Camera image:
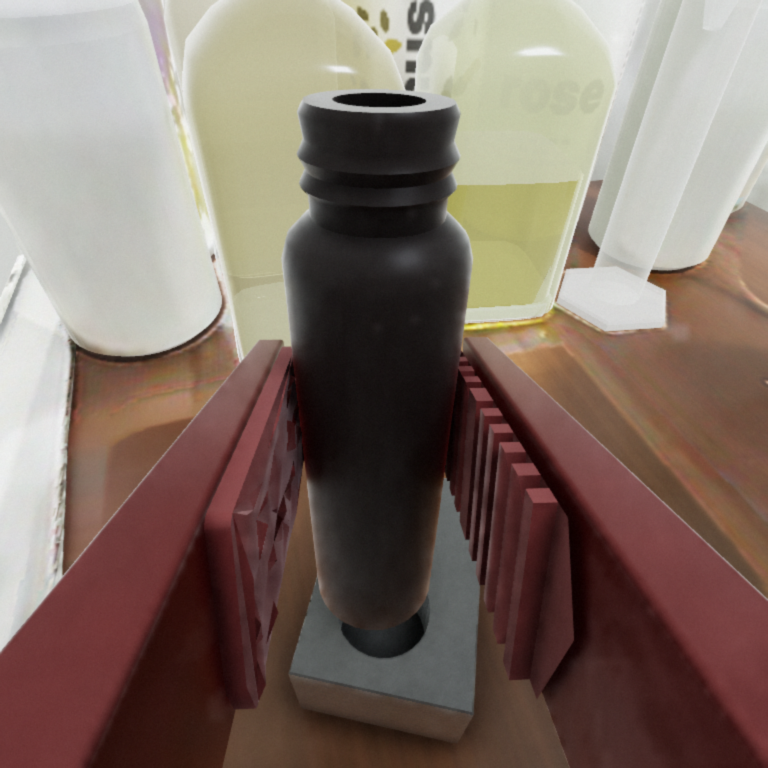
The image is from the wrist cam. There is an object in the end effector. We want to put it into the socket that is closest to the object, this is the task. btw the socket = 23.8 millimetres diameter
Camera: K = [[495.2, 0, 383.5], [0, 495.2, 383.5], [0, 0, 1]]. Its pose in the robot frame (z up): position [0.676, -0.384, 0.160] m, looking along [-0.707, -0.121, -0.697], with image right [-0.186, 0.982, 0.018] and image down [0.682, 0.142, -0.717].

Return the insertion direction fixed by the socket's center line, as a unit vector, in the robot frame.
[0.00, 0.00, -1.00]
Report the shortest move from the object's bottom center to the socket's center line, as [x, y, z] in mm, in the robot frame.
[-5.3, 1.5, 0.0]
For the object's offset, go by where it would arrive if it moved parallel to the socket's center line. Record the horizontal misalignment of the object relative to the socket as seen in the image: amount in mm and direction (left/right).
2.3 mm left
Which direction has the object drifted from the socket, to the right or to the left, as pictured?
It has drifted to the left.
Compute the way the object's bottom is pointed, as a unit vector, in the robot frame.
[0.11, 0.02, -0.99]
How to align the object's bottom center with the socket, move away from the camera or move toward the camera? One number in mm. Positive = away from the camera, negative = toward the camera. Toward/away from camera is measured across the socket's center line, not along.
5.0
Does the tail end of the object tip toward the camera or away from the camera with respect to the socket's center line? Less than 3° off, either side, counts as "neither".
Away
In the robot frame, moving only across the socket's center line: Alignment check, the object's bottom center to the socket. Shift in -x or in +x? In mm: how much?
-x, 5.3 mm
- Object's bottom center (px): (374, 578)
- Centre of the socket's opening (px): (383, 607)
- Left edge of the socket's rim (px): (336, 605)
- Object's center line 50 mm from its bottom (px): (376, 391)
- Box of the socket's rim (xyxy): [337, 562, 430, 658]
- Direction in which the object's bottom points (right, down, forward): [-0.02, 0.79, 0.61]
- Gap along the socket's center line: 27.5 mm
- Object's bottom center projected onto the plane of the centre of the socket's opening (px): (373, 627)
